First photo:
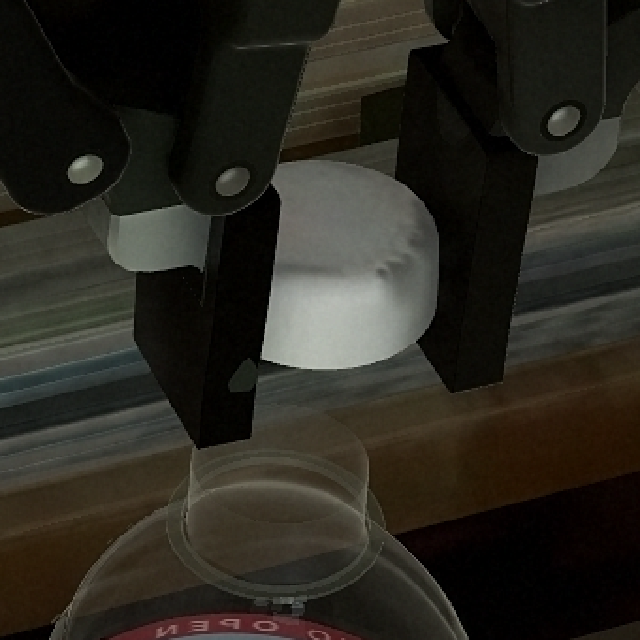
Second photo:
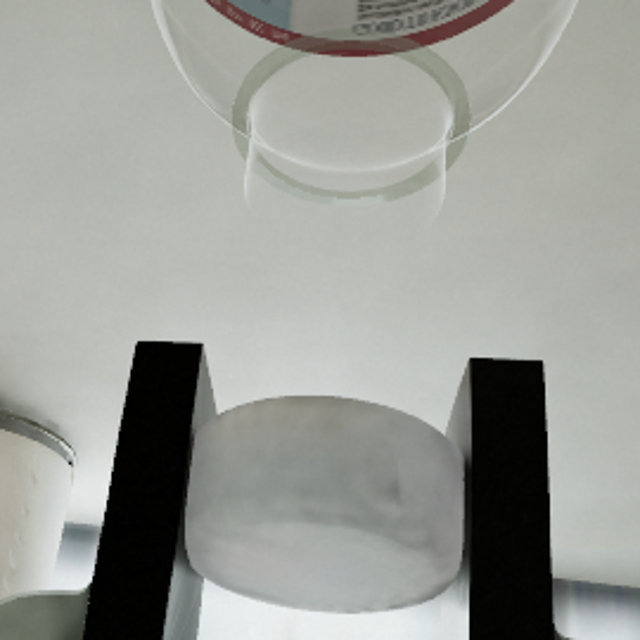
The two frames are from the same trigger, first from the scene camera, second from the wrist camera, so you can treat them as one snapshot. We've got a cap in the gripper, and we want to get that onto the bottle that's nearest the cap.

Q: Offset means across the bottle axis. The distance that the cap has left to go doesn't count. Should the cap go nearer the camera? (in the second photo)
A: Yes

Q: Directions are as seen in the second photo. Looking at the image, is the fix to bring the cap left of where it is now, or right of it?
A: The fix is to bring it left.

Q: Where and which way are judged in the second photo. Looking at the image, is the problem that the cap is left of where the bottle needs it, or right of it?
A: It's right of it.

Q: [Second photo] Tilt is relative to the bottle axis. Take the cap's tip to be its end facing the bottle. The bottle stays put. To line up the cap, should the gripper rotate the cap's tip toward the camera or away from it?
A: Rotate the tip 3° toward the camera.
